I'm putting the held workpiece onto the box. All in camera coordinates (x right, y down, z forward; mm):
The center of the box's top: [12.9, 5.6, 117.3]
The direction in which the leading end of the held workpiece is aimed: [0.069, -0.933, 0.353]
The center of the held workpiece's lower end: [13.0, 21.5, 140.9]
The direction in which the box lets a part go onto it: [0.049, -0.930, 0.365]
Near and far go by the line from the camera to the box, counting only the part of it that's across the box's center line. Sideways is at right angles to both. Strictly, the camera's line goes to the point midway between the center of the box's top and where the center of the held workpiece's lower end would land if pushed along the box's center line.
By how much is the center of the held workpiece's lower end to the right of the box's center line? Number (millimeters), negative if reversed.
-2.1

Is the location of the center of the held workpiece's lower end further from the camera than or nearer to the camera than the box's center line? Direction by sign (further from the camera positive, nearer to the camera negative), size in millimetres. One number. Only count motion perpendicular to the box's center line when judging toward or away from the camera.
27.7

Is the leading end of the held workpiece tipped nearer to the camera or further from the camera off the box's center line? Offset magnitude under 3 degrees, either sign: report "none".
none

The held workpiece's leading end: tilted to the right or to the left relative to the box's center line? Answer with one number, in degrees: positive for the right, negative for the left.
1.2
